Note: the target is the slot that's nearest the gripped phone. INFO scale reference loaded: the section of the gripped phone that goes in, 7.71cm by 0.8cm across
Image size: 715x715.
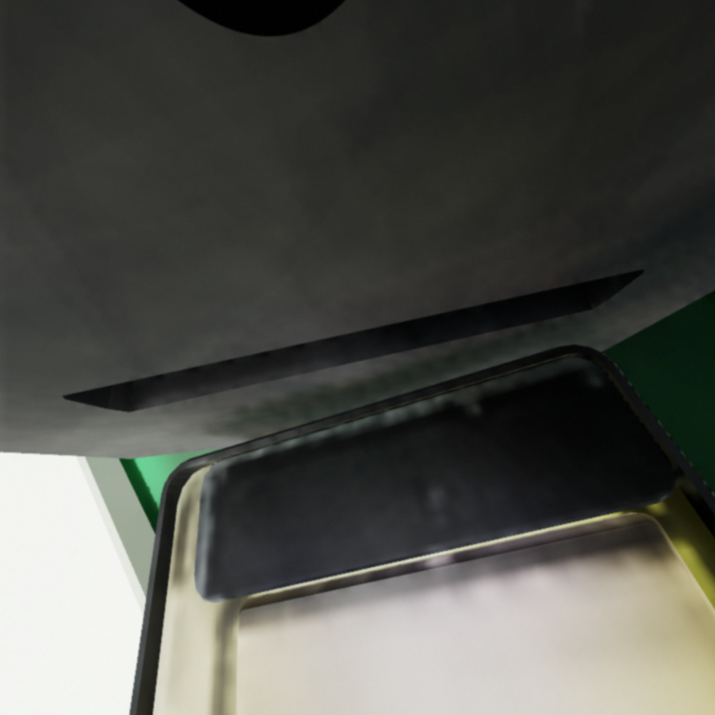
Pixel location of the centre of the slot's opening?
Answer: [366, 346]
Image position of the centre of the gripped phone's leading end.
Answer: [363, 412]
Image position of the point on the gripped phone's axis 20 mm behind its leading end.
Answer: [391, 542]
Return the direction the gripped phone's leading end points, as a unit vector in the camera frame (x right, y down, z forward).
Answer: [-0.21, -0.84, 0.50]
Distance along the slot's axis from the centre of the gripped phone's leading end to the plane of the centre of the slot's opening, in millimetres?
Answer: 7 mm
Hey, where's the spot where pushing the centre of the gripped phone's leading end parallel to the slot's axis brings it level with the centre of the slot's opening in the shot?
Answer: [355, 377]
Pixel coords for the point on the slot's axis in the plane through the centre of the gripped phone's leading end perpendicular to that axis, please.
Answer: [376, 390]
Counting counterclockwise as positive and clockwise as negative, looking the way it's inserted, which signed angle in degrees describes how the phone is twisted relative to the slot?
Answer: 11°
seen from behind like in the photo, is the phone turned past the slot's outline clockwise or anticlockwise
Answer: anticlockwise
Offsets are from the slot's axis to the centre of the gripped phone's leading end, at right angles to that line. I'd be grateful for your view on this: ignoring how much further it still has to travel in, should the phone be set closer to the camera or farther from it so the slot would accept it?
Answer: closer
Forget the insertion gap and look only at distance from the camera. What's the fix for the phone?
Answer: Move it toward the camera.
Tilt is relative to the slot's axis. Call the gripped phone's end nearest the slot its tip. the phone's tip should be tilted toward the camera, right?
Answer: yes
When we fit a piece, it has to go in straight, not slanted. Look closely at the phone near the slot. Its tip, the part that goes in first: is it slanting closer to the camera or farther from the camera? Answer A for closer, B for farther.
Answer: B
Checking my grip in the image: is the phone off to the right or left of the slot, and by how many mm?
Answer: Left, 3 mm
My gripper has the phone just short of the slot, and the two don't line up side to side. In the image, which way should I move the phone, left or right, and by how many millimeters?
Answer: Right, 3 mm
